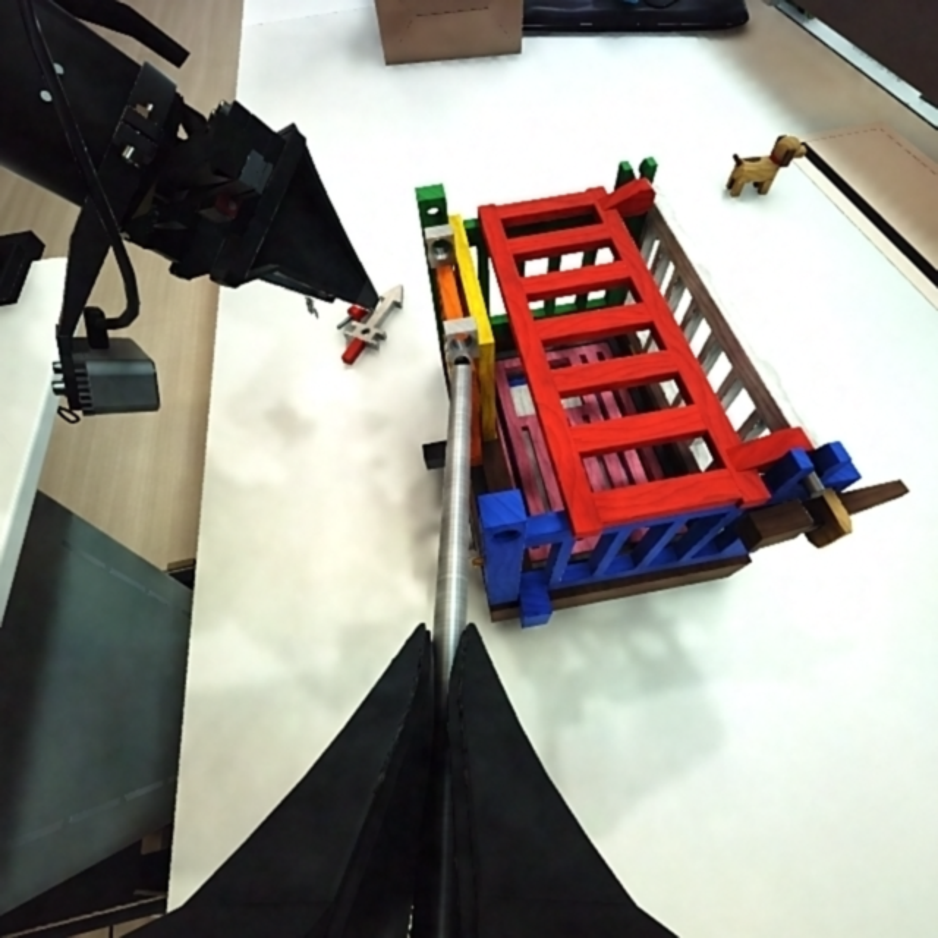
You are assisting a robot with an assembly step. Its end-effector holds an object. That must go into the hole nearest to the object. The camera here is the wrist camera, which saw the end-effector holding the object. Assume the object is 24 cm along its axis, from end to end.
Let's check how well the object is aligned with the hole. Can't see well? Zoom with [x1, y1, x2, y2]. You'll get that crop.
[380, 290, 530, 440]
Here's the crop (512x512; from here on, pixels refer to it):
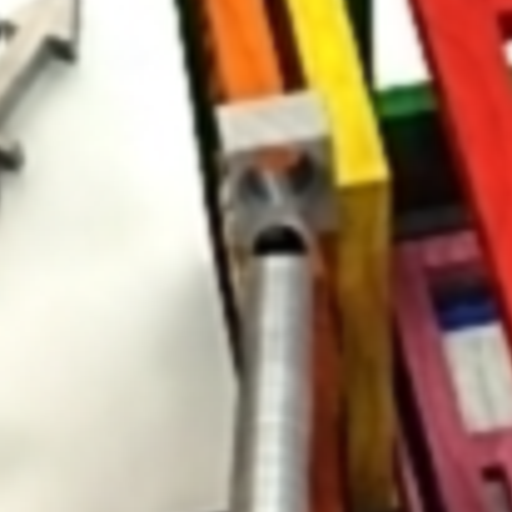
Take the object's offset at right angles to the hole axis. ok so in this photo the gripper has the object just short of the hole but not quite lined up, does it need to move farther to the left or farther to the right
farther to the right
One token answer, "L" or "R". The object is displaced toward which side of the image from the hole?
L
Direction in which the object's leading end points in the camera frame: [0.02, -0.72, 0.69]
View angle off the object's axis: 32.3°
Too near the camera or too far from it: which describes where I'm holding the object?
Too near the camera.
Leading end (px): [282, 221]
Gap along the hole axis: 0.009 m
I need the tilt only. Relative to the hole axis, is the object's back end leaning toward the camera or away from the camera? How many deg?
Toward, 16.1°
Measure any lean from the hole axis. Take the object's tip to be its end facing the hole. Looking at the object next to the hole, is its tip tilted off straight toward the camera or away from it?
Its tip is tilted off away from the camera.
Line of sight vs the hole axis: 46.3°
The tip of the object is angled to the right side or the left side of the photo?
It is angled to the right side.
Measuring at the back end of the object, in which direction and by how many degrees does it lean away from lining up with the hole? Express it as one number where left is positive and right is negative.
+8.2°
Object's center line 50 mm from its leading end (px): [269, 498]
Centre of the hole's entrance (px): [282, 183]
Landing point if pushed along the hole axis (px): [269, 164]
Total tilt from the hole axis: 18.0°
